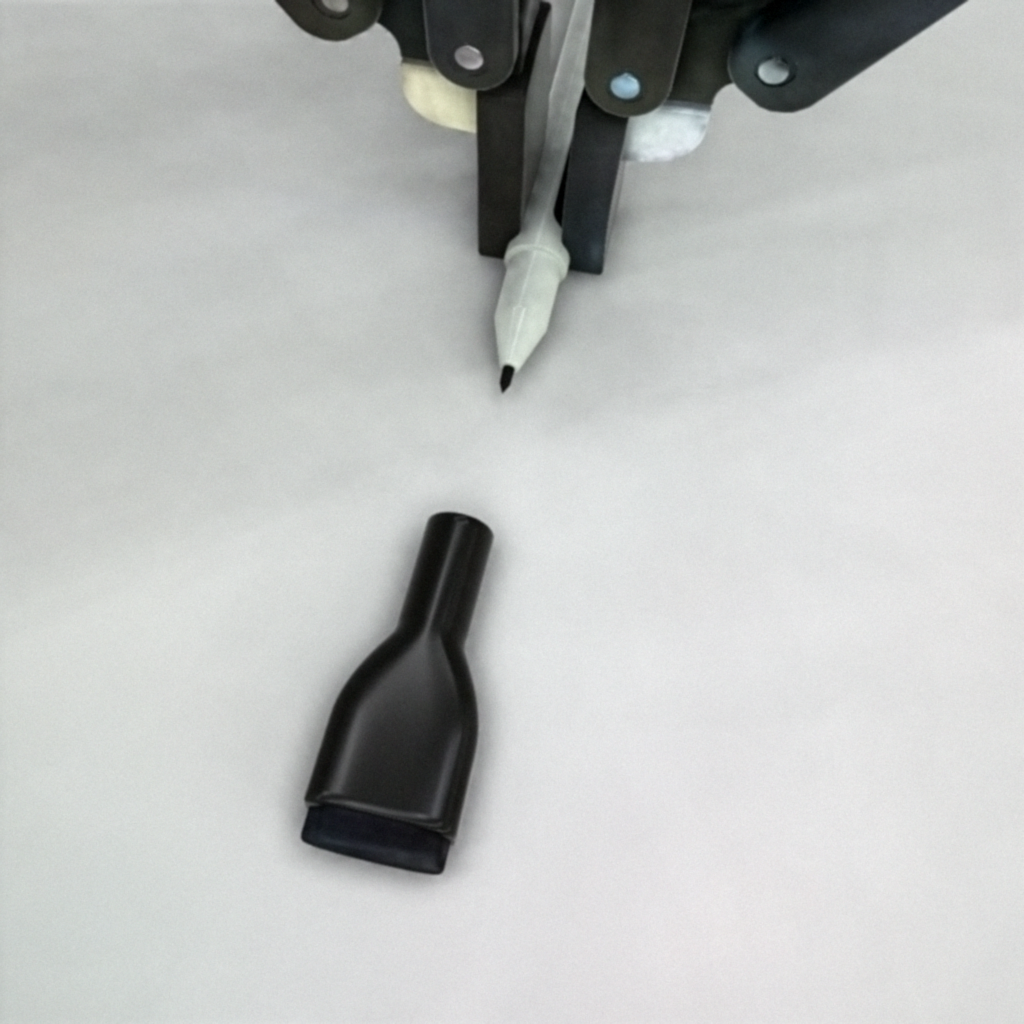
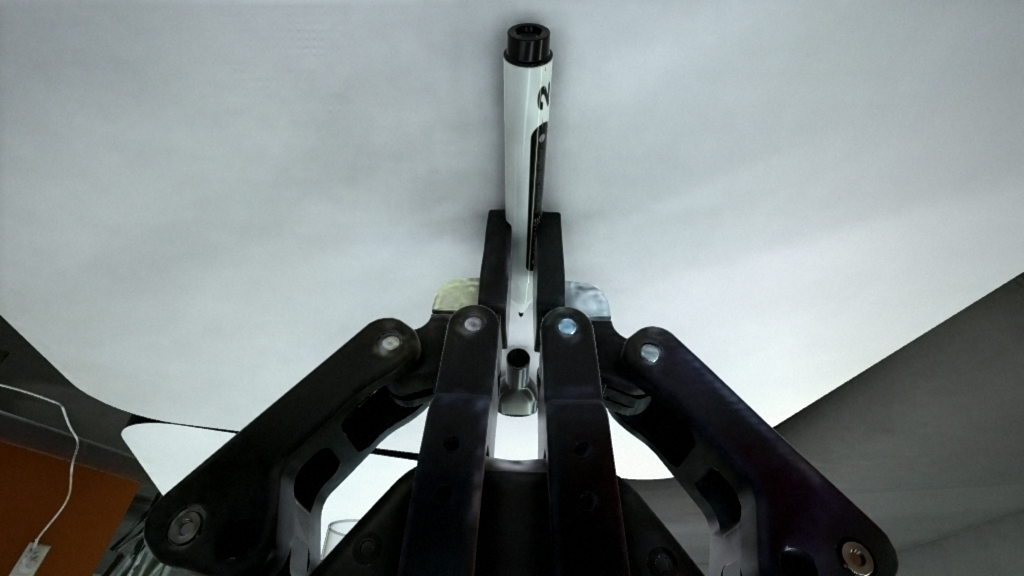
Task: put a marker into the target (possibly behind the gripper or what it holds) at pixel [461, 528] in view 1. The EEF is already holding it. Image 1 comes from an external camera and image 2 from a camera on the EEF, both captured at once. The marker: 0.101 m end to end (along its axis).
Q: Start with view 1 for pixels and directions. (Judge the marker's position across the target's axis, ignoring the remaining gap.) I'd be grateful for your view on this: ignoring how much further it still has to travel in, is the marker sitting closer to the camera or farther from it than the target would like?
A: farther
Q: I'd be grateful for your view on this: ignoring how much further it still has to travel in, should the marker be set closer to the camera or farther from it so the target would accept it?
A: closer
